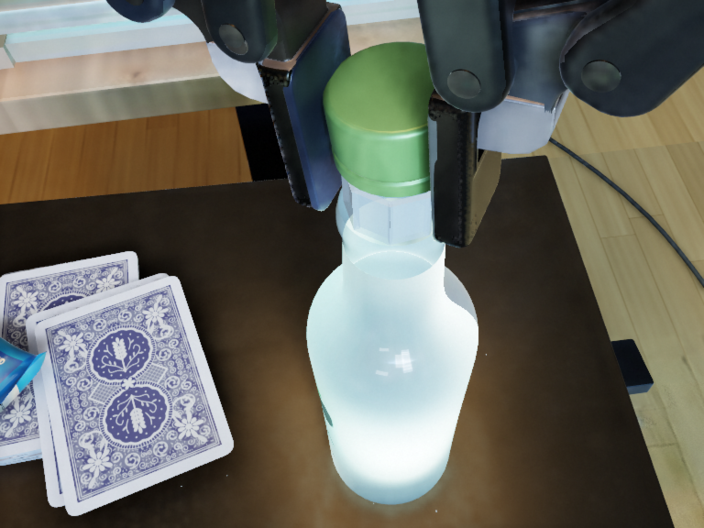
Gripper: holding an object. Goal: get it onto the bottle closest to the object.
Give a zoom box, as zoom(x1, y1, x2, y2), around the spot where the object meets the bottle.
zoom(290, 40, 490, 240)
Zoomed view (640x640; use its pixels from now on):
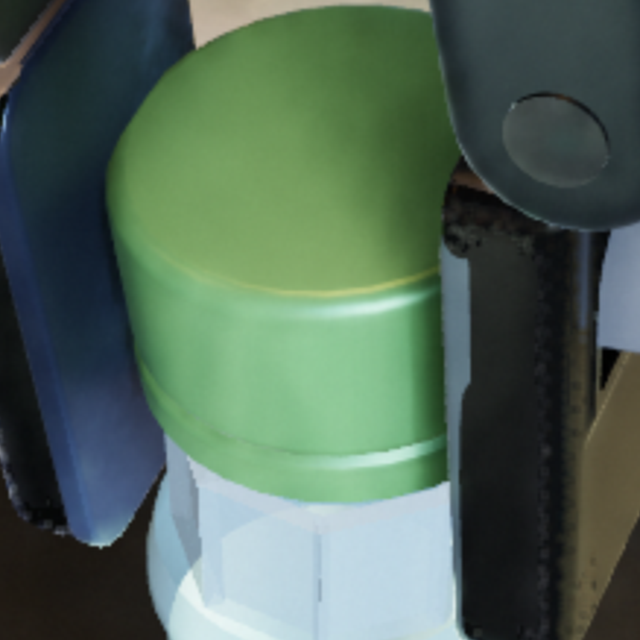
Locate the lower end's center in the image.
(352, 341)
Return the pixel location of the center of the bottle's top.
(336, 398)
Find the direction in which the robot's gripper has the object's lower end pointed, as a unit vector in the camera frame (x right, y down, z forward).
[0.12, 0.58, 0.80]
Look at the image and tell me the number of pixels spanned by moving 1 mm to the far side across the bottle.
11.6
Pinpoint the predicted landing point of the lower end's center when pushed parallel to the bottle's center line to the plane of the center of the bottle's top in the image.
(351, 362)
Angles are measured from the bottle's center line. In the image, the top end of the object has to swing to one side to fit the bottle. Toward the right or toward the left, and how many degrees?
Toward the right, 5°
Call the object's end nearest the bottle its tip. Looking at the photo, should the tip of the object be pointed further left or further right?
It should be pointed further left.
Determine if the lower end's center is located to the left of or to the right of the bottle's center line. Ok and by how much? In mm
right, 0.9 mm
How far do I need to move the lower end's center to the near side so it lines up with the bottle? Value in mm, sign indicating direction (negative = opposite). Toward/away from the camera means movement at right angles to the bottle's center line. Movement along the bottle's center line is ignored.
3.2
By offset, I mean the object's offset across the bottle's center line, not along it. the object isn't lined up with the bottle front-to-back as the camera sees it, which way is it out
back, away from the camera
